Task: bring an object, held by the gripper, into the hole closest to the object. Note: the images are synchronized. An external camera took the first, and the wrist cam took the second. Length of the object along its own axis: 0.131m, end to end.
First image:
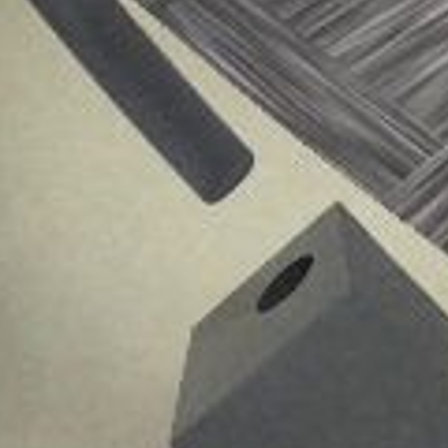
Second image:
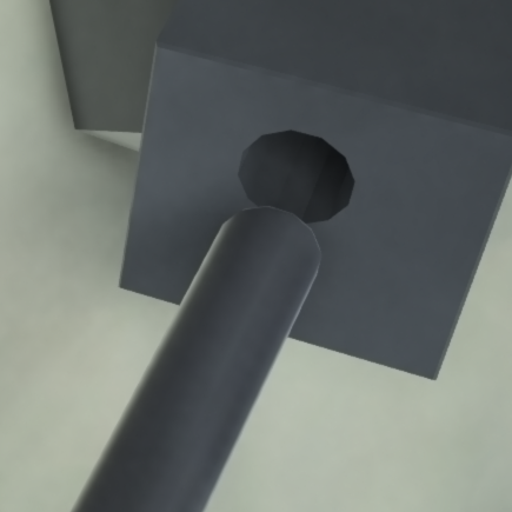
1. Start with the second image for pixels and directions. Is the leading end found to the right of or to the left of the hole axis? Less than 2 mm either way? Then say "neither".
neither
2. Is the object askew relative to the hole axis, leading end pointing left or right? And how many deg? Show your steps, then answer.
Leading end at (274, 239)
30 mm back along its center line: (175, 437)
If it were straight, that would be at (193, 435)
The difference has a component of 15.7 px left
At about 10.53 px/mm, that's 15.7 / 10.53 = 1.5 mm
Its rear end leans asin(1.5 / 30) = 3° that way, so its leading end points right
=> 3° right
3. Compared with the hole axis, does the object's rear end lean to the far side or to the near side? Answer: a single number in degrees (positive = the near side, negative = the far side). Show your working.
Leading end at (274, 239)
30 mm back along its center line: (175, 437)
If it were straight, that would be at (193, 435)
The difference has a component of 8.3 px to the far side
At about 6.83 px/mm, that's 8.3 / 6.83 = 1.2 mm
Its rear end leans asin(1.2 / 30) = 2° that way, so its leading end points to the near side
=> -2
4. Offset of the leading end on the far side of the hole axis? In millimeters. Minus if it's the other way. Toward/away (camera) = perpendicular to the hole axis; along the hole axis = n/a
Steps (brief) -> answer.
The second image: leading end at (274, 239), hole at (295, 178)
The first image: leading end at (235, 185), hole at (284, 283)
Let g be the gap along the axis, d the offset away from the second image's camera, and s the offset to the right in the second image
s ≈ 0.5 mm
In the second image it looks 6.8 mm out along the axis: 0.64 g + 0.77 d = 6.8
In the first image it looks 16.2 mm out along the axis: 0.96 g + 0.11 d - 0.25 s = 16.2
Solving: g = 17.7 mm, d = -5.9 mm
=> -5.9
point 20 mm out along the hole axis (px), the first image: (200, 195)
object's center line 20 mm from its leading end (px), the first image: (149, 90)
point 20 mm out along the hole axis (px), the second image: (248, 290)
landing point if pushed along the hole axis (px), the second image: (315, 141)
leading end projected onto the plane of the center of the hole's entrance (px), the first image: (310, 264)
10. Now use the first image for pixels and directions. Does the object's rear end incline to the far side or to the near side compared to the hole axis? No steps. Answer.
far side
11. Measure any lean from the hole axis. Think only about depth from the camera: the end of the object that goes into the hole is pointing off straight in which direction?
Toward the camera
